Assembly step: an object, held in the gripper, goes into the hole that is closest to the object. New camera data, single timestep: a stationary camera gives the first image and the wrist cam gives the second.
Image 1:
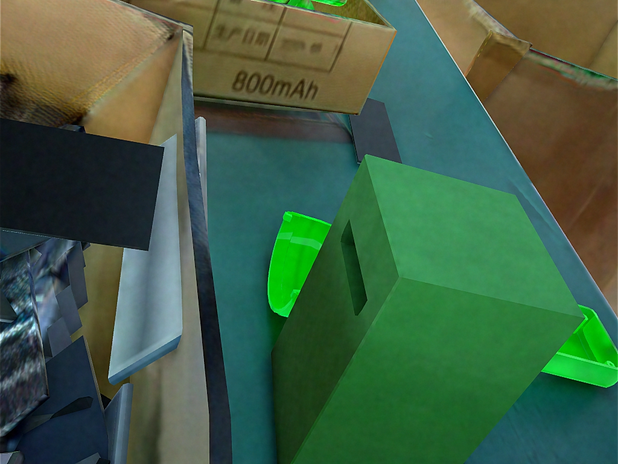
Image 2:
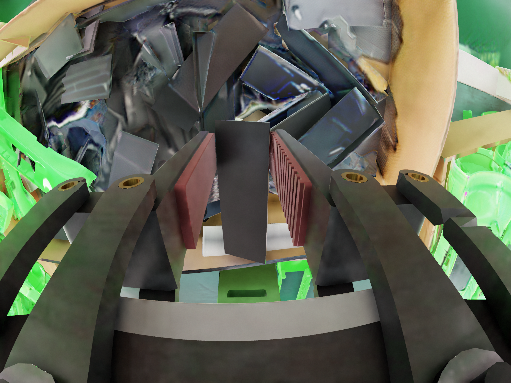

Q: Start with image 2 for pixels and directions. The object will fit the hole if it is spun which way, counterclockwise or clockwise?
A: counterclockwise

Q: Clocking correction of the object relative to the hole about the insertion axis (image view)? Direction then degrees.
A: CCW 23 deg

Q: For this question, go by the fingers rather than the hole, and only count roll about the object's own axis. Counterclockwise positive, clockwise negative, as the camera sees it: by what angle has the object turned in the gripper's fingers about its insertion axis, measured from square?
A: -24°

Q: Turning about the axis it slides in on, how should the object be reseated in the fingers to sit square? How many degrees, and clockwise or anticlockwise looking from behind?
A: 24 degrees anticlockwise

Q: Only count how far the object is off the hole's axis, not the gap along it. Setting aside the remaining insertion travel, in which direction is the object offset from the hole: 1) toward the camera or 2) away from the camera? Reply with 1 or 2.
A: 1

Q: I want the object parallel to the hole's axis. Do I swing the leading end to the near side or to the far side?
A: far side

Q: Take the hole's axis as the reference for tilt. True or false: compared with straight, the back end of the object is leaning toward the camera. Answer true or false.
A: false
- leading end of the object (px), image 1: [156, 198]
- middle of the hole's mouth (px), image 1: [352, 266]
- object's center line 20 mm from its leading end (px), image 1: [76, 185]
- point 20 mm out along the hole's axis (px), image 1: [287, 252]
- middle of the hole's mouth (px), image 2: [246, 293]
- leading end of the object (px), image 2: [245, 257]
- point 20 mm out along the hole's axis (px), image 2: [246, 280]
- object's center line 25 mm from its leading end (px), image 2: [244, 229]
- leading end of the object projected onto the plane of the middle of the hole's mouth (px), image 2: [247, 300]
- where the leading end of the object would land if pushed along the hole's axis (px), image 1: [363, 246]
